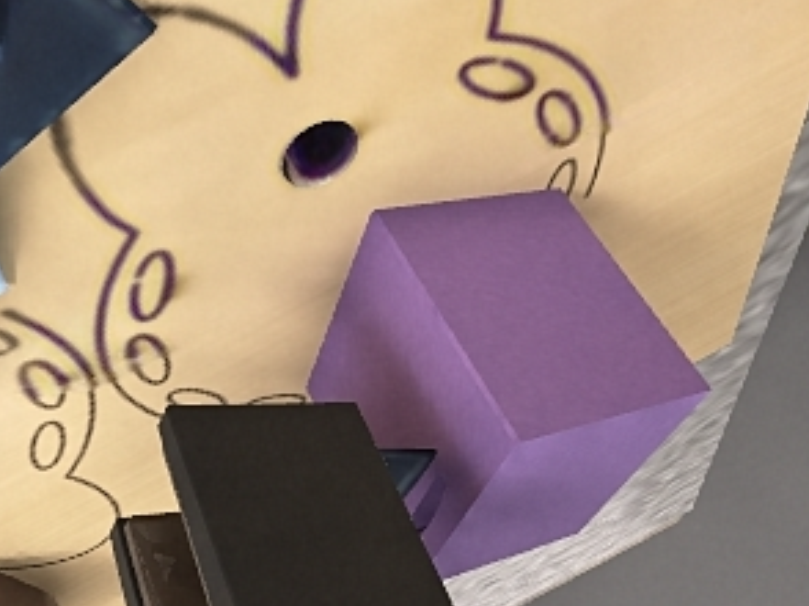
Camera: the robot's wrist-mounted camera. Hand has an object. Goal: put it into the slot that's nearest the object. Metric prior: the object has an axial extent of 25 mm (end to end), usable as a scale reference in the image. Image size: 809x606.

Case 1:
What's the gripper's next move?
Tilt the object's rear end 13 deg down in the image and 3 deg farther from the camera, pivoting on its leading end. Move the object 4.9 mm down in the image and 1.6 mm farther from the camera. Then push it straight in.
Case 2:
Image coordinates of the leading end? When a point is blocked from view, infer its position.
(413, 482)
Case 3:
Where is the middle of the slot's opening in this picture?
(423, 514)
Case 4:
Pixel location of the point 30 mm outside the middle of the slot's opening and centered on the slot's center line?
(238, 570)
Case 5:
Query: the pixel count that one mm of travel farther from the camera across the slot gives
3.4
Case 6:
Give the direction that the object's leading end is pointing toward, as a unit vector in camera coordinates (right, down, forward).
[0.87, 0.00, 0.49]
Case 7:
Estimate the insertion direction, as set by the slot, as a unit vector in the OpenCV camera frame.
[0.86, -0.23, 0.47]
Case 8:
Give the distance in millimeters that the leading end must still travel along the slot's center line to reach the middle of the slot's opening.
1.2 mm
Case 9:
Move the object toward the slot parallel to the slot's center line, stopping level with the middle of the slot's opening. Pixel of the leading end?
(419, 480)
